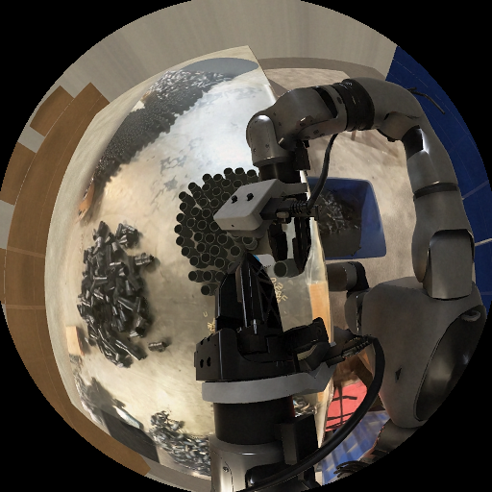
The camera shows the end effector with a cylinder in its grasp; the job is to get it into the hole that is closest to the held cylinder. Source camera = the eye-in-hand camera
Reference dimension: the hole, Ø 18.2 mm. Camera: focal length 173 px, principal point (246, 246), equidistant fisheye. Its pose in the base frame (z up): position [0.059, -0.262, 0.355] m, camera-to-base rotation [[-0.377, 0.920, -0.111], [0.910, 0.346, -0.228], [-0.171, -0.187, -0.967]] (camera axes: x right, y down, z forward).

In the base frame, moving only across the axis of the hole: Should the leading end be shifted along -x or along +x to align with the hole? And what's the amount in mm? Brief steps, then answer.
Move toward the bottom of the picture ≈ 12.3 mm, along [0.88, 0.47, -0.08]
Move to the far side ≈ 0.6 mm, along [0.35, -0.75, -0.56]
x: 12.3 × 0.88 + 0.6 × 0.35 = 11.0 mm
So: 11.0 mm +x
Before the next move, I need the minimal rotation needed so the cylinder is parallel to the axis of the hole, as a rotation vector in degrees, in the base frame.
[2, -1, -2]
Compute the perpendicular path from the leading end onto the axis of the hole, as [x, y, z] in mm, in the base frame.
[11.0, 5.4, -1.3]
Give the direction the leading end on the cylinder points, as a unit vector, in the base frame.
[-0.35, 0.42, -0.84]
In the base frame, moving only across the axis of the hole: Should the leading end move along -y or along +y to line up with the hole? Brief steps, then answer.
Move toward the bottom of the picture ≈ 12.3 mm, along [0.88, 0.47, -0.08]
Move to the far side ≈ 0.6 mm, along [0.35, -0.75, -0.56]
y: 12.3 × 0.47 + 0.6 × -0.75 = 5.3 mm
So: +y
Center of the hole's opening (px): (280, 269)
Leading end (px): (270, 260)
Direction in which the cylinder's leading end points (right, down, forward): [0.66, -0.02, 0.75]
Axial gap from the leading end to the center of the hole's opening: 18.7 mm
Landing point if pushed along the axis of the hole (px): (279, 259)
